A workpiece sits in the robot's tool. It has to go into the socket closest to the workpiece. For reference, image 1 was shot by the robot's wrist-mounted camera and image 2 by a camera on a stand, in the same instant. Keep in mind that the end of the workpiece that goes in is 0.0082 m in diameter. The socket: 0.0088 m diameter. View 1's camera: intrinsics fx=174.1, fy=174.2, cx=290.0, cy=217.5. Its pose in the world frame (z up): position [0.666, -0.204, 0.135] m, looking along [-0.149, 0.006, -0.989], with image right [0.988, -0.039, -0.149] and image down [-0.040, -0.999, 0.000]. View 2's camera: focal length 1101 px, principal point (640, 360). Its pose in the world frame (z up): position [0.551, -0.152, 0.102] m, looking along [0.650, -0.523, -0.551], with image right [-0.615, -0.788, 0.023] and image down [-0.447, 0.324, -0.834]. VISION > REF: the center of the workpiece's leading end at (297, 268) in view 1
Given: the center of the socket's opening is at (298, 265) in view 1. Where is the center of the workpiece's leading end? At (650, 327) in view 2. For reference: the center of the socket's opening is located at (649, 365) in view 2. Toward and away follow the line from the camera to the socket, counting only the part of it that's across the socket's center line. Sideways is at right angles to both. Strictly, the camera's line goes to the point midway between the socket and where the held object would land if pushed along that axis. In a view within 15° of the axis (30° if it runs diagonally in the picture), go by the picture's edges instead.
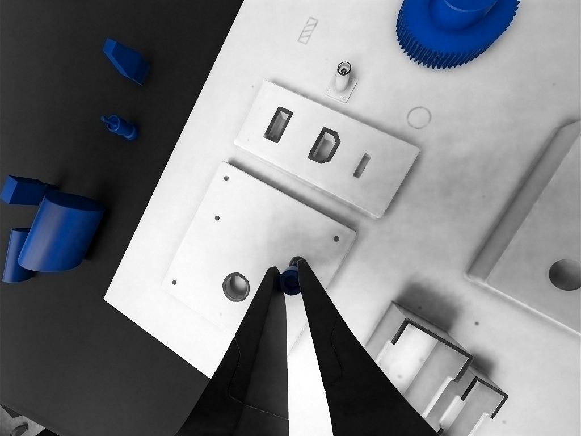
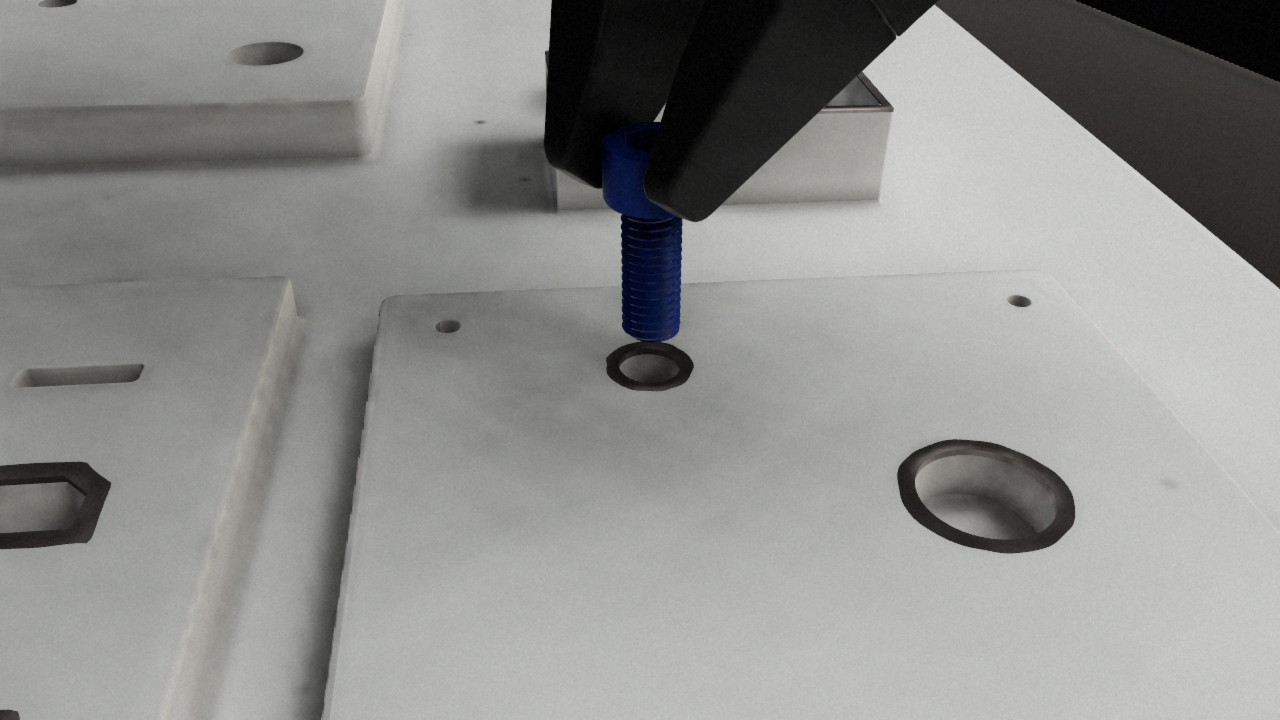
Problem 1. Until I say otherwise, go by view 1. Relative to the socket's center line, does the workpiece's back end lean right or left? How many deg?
Left, 1°
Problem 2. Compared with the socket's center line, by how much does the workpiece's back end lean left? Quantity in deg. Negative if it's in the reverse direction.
+1
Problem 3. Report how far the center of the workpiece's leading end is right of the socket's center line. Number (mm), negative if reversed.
+0.3
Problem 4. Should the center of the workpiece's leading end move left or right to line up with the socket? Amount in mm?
Left, 0.3 mm
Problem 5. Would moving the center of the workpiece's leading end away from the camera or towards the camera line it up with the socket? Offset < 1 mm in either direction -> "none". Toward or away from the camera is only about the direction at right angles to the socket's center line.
none
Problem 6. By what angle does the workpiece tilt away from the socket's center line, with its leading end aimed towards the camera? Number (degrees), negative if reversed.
-2
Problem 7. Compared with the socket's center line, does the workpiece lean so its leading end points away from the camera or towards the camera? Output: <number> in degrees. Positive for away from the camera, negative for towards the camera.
+2
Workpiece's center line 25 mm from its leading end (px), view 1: (292, 280)
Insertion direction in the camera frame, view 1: [0.15, 0.00, 0.99]
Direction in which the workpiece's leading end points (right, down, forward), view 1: [0.15, 0.03, 0.99]
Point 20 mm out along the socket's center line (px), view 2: (653, 241)
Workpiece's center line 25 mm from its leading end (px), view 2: (652, 164)
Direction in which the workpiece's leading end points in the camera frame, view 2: [0.00, 0.82, 0.57]
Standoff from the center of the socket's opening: 6.2 mm
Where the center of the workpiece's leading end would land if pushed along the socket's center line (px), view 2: (649, 364)
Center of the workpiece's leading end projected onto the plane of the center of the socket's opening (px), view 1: (298, 265)
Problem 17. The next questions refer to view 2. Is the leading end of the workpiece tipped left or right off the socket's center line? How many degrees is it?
Right, 1°
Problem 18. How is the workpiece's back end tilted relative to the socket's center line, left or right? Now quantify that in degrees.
Left, 1°
